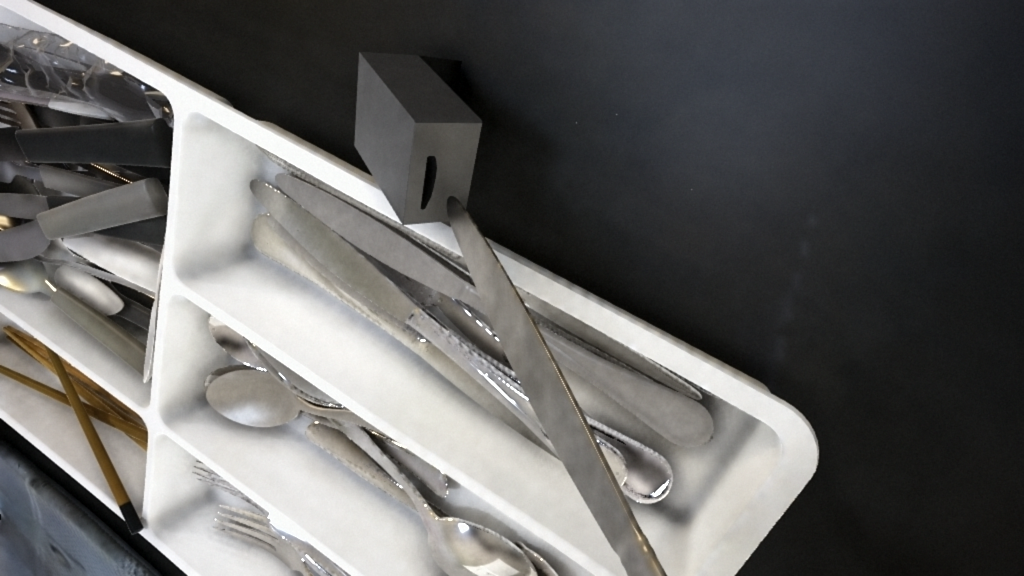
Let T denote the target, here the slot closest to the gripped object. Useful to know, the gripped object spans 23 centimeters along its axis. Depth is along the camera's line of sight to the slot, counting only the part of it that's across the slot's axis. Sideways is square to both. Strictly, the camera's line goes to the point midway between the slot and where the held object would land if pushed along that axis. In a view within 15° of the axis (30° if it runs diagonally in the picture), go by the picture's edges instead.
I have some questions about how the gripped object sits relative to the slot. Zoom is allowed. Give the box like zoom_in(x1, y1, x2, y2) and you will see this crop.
zoom_in(360, 110, 610, 360)
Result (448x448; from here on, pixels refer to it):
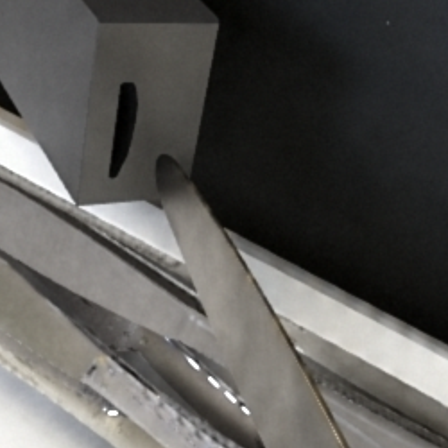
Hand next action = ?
Tilt the gripped object's rear end 5 degrees right, pivoting on its leading end. Move the gripped object 1.5 mm left and 7.8 mm toward the camera. Then guide it straight in.
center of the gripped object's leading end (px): (157, 163)
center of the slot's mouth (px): (124, 131)
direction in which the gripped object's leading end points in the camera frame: [-0.37, -0.65, 0.66]
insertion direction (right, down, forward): [-0.45, -0.62, 0.65]
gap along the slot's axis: 2.4 mm
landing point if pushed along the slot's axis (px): (152, 155)
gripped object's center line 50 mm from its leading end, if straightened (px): (291, 344)
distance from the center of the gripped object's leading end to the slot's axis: 7.9 mm
